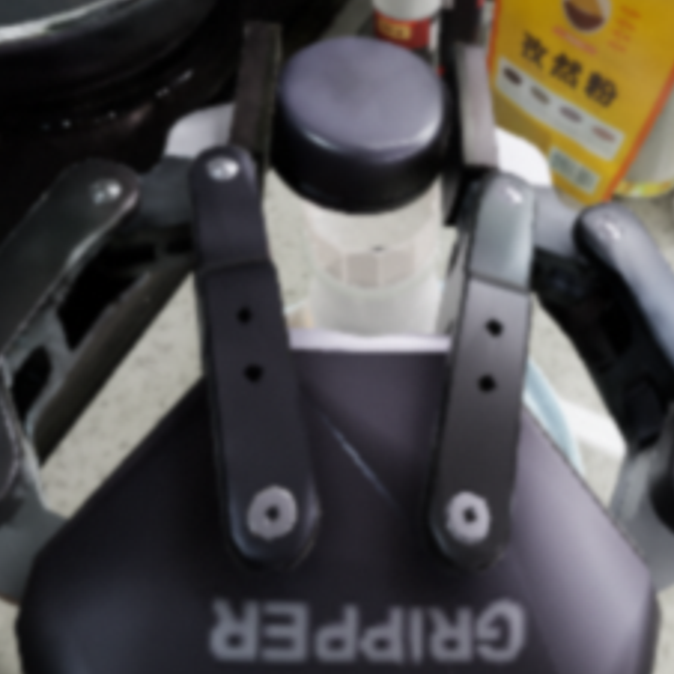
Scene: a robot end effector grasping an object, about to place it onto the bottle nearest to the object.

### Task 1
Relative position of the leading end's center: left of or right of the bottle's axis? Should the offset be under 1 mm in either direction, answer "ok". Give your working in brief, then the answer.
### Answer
Leading end at (355, 145), bottle at (372, 196)
Gap along the axis ≈ 23.9 mm
Pushed straight on, it lands at (358, 208)
Its miss has a component of 13.9 px left
Scale that way ≈ 3.93 px/mm
Offset = 13.9 / 3.93 = 3.5 mm
Answer: Left
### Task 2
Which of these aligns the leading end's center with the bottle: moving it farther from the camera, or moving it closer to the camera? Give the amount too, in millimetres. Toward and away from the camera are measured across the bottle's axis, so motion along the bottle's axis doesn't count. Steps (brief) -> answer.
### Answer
Leading end at (355, 145), bottle at (372, 196)
Gap along the axis ≈ 23.9 mm
Pushed straight on, it lands at (358, 208)
Its miss has a component of 11.0 px closer to the camera
Scale that way ≈ 3.14 px/mm
Offset = 11.0 / 3.14 = 3.5 mm
Answer: Farther, 3.5 mm
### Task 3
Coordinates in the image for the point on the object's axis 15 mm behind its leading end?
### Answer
(364, 98)
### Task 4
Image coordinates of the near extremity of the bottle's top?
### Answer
(374, 255)
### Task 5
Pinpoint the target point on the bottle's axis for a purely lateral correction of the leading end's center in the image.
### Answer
(370, 133)
